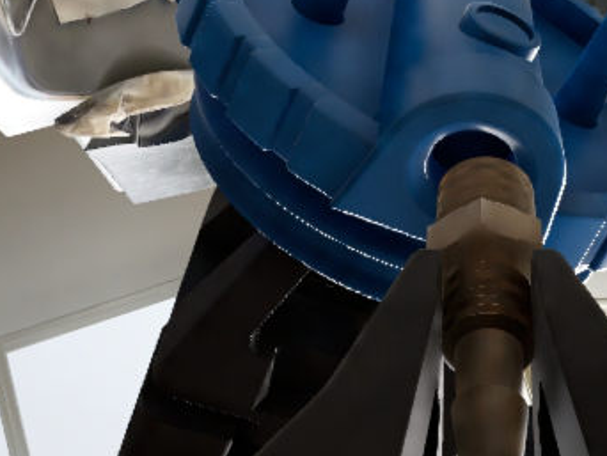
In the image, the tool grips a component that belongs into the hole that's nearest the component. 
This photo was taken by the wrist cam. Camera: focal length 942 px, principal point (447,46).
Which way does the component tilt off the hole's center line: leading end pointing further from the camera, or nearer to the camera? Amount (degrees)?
2° nearer

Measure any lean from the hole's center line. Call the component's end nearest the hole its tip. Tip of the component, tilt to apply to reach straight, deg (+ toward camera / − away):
-2°

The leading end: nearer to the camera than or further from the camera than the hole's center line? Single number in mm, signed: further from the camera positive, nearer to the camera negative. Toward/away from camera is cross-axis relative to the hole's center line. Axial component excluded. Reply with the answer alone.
-2.2

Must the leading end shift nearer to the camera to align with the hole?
no

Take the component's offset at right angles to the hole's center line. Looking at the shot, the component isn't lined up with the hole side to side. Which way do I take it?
Left

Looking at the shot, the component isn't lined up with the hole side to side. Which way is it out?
Right

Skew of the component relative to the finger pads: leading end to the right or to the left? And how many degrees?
0°
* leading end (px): (485,193)
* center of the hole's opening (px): (471,176)
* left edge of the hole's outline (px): (412,178)
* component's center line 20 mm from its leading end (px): (487,294)
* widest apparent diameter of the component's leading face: 96 px
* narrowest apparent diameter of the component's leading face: 76 px
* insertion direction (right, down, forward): [0.01, -0.45, 0.89]
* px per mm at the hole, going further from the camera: 5.6
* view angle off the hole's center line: 35°
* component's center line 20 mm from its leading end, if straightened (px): (489,291)
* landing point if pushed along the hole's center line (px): (484,163)
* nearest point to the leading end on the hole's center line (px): (471,206)
